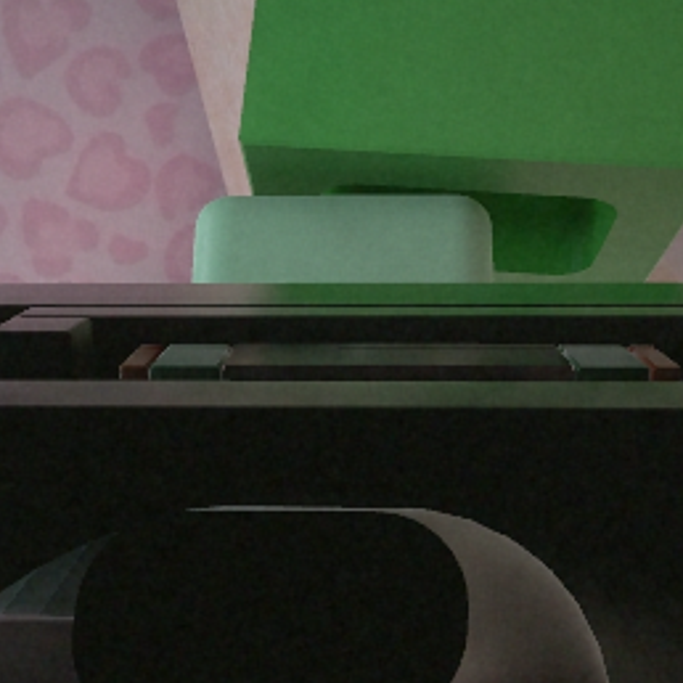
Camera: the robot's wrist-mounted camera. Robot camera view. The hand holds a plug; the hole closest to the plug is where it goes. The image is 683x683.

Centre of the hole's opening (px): (461, 233)
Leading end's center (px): (342, 236)
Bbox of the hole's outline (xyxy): [319, 181, 626, 277]
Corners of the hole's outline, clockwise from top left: (319, 181), (626, 199), (585, 277), (326, 260)
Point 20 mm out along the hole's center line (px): (453, 359)
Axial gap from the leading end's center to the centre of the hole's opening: 3.8 mm
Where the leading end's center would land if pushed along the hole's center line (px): (345, 213)
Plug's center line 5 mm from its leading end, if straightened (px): (339, 268)
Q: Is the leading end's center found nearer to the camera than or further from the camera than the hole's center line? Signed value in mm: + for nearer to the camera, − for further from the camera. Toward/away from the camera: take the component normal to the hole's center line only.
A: 4.2
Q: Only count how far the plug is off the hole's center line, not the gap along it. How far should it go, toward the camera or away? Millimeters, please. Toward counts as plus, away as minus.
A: -4.2 mm
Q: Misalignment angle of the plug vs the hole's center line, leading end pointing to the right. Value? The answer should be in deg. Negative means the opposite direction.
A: -5
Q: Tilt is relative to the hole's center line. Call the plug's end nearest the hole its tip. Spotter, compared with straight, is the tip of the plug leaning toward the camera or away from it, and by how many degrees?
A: Away from the camera, 6°
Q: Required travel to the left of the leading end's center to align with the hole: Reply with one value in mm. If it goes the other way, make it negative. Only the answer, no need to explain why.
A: -17.6
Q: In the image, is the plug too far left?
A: Yes
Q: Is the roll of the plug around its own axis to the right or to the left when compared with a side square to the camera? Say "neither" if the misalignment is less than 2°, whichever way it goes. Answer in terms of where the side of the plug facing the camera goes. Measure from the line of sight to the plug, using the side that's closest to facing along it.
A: neither
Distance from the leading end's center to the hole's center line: 18.1 mm
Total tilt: 8°
